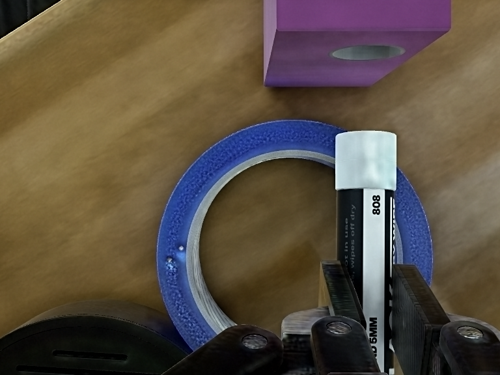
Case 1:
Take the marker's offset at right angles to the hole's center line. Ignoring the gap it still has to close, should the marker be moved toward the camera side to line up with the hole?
Yes

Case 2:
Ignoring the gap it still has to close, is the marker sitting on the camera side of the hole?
No

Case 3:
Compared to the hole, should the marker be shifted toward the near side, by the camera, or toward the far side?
Toward the near side, 2.3 mm.

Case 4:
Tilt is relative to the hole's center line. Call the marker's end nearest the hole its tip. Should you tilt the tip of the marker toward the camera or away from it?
toward

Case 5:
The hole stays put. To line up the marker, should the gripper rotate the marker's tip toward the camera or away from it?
Rotate the tip 6° toward the camera.

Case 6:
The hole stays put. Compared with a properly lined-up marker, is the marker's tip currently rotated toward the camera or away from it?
The tip is rotated 6° away from the camera.
